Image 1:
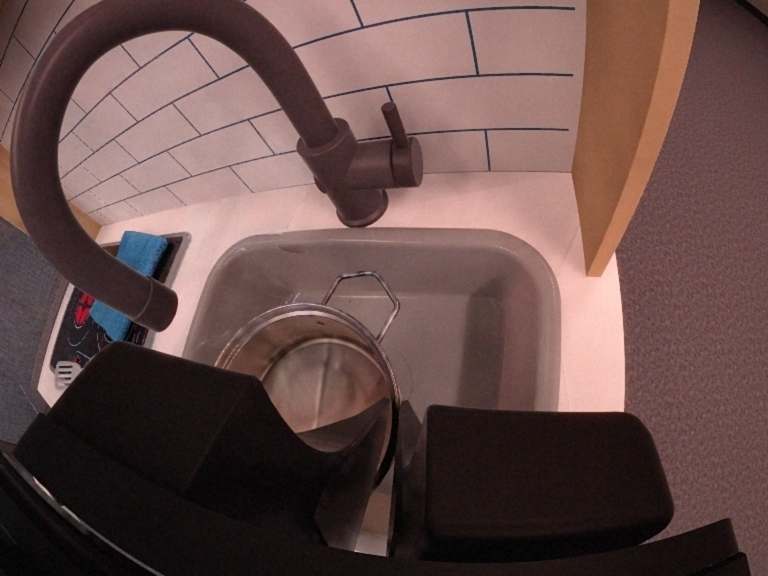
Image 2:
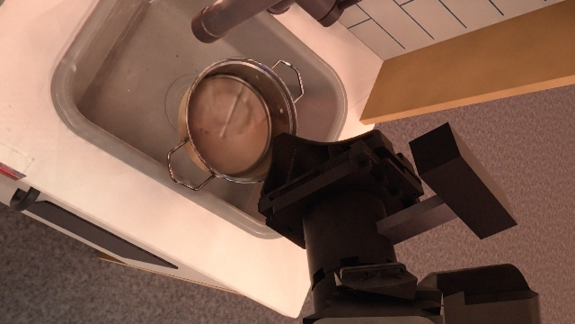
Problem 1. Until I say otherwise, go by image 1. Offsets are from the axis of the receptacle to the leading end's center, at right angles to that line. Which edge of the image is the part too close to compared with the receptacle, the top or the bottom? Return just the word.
bottom
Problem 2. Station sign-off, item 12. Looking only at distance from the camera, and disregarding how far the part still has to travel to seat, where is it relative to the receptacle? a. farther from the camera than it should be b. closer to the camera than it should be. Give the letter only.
b
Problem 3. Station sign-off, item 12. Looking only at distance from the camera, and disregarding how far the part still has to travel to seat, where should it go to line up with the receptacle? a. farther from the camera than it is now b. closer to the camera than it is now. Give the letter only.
a
